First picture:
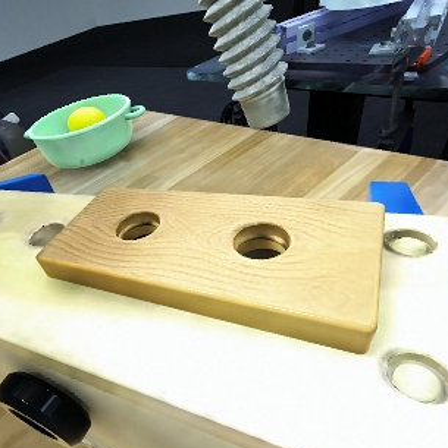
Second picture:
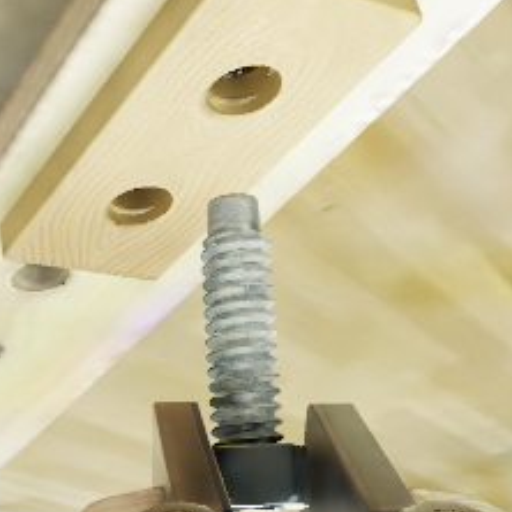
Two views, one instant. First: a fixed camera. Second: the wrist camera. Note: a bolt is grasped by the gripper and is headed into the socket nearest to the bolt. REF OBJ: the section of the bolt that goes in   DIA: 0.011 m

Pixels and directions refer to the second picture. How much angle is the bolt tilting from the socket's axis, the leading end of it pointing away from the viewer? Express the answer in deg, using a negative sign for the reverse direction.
-12
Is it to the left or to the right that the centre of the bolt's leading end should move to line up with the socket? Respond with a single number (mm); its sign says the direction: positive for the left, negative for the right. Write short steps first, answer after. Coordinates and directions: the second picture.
Leading end at [232, 200], socket at [244, 92]
Gap along the axis ≈ 25.3 mm
Pushed straight in, it lands at [202, 80]
Its miss has a component of 38.0 px to the left
Scale that way ≈ 5.84 px/mm
Offset = 38.0 / 5.84 = 6.5 mm
Final answer: -6.5
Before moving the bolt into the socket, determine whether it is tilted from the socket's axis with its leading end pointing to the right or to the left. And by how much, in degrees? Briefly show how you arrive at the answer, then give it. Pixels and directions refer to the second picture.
Leading end at [232, 200]
50 mm back along its center line: [251, 503]
If it were straight, that would be at [302, 483]
The difference has a component of 57.9 px to the left
At about 6.73 px/mm, that's 57.9 / 6.73 = 8.6 mm
Its rear end leans asin(8.6 / 50) = 10° that way, so its leading end points to the right
Final answer: 10° right
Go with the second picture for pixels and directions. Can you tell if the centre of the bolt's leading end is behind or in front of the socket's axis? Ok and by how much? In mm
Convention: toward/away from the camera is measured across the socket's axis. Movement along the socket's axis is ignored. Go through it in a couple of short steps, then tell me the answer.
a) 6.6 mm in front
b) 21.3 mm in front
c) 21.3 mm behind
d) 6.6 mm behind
The second picture: leading end at [232, 200], socket at [244, 92]
The first picture: leading end at [270, 120], socket at [260, 240]
Let g be the gap along the axis, d the offset away from the second picture's camera, and s the offset to the right in the second picture
s ≈ -6.5 mm
In the second picture it looks 16.0 mm out along the axis: 0.8 g + 0.6 d + 0.01 s = 16.0
In the first picture it looks 25.0 mm out along the axis: 0.77 g - 0.3 d - 0.57 s = 25.0
Solving: g = 25.1 mm, d = -6.6 mm
Final answer: a
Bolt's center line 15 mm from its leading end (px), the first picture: [246, 44]
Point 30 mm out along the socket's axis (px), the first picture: [256, 115]
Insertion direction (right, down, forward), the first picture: [0.23, 0.72, 0.66]
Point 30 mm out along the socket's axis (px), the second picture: [282, 233]
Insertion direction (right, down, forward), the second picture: [-0.13, -0.90, 0.41]
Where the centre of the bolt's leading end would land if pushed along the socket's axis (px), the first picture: [271, 217]
